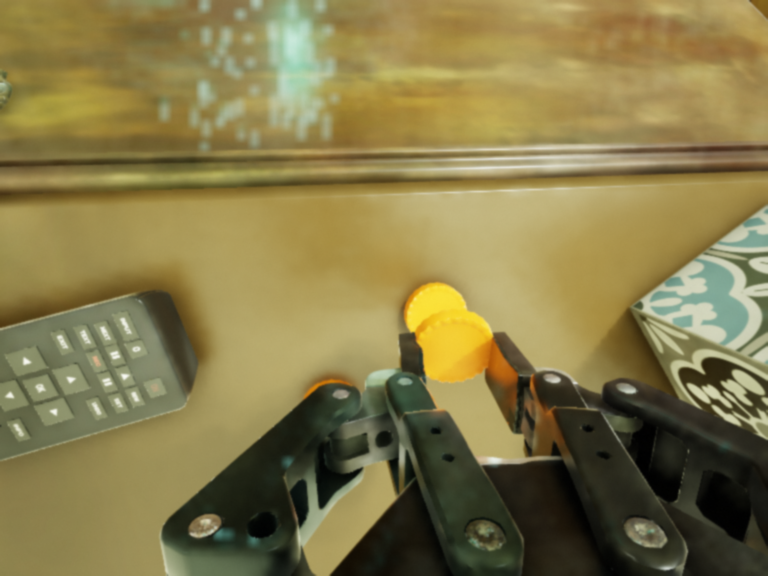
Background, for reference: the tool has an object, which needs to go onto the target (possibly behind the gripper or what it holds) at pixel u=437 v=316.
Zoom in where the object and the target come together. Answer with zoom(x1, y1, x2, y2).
zoom(300, 240, 520, 460)
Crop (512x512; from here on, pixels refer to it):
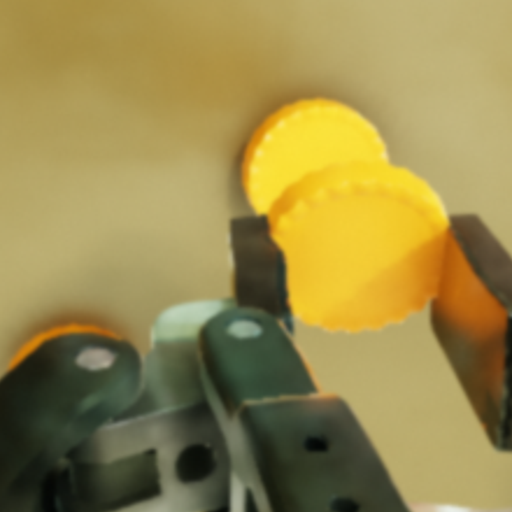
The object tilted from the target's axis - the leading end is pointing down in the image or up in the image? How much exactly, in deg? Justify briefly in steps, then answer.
Leading end at (352, 236)
10 mm back along its center line: (361, 275)
If it were straight, that would be at (372, 260)
The difference has a component of 14.6 px down in the image
At about 5.68 px/mm, that's 14.6 / 5.68 = 2.6 mm
Its tail end leans asin(2.6 / 10) = 15° that way, so its leading end points up in the image
Answer: Up, 15°
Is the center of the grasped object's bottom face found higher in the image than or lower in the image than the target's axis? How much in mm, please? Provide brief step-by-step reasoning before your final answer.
Leading end at (352, 236), target at (319, 176)
Gap along the axis ≈ 46.7 mm
Pushed straight on, it lands at (283, 152)
Its miss has a component of 26.7 px up in the image
Scale that way ≈ 4.34 px/mm
Offset = 26.7 / 4.34 = 6.2 mm
Answer: Higher, 6.2 mm
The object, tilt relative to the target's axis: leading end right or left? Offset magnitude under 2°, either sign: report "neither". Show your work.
Leading end at (352, 236)
10 mm back along its center line: (361, 275)
If it were straight, that would be at (372, 260)
The difference has a component of 9.0 px left
At about 5.93 px/mm, that's 9.0 / 5.93 = 1.5 mm
Its tail end leans asin(1.5 / 10) = 9° that way, so its leading end points right
Answer: Right
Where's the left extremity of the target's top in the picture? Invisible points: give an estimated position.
(247, 181)
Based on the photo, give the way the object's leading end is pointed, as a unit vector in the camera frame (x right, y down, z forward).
[-0.01, -0.51, 0.86]
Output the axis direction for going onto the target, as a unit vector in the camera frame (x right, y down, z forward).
[-0.17, -0.27, 0.95]
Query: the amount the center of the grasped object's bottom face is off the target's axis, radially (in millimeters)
10.3 mm
